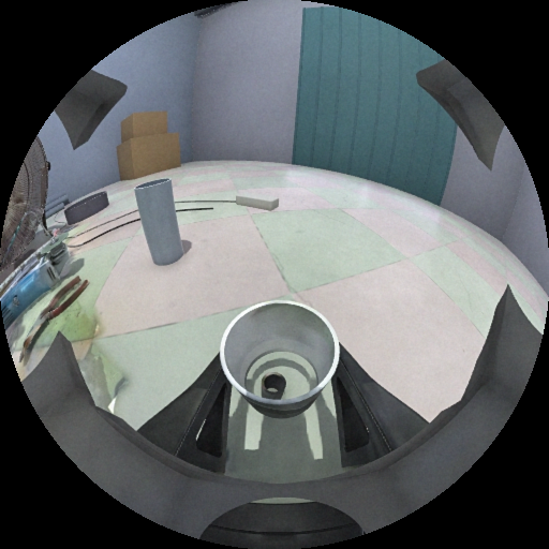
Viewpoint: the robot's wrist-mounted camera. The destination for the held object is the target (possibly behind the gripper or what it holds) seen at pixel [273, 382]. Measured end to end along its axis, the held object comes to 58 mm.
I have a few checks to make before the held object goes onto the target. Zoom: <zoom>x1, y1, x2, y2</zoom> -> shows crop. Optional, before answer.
<zoom>220, 300, 360, 440</zoom>
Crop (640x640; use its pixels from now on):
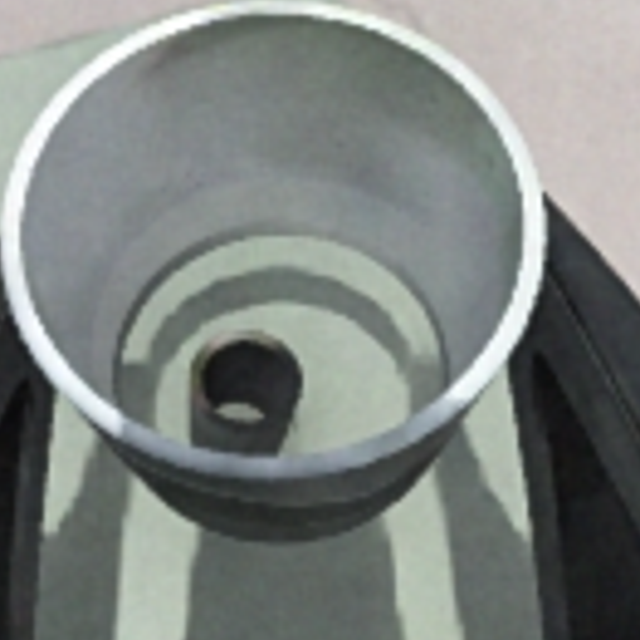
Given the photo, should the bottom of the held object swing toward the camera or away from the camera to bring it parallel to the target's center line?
toward
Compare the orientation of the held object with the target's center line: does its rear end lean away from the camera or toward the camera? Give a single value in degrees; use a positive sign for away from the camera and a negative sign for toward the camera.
-4
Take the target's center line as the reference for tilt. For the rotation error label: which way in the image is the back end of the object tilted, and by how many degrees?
Left, 5°
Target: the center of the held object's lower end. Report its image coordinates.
(280, 376)
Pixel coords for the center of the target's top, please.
(245, 378)
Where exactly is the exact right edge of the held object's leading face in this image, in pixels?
(454, 399)
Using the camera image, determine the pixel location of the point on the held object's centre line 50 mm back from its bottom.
(272, 241)
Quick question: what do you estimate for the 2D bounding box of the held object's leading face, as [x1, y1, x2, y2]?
[108, 226, 455, 544]
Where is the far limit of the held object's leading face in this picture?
(310, 227)
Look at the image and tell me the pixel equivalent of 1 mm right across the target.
6.4
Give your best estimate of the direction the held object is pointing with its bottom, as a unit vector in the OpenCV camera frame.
[0.05, 0.76, 0.65]
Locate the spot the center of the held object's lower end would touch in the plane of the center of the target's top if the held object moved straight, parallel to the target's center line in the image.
(279, 383)
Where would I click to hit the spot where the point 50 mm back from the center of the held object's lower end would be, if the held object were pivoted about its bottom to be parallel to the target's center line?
(321, 222)
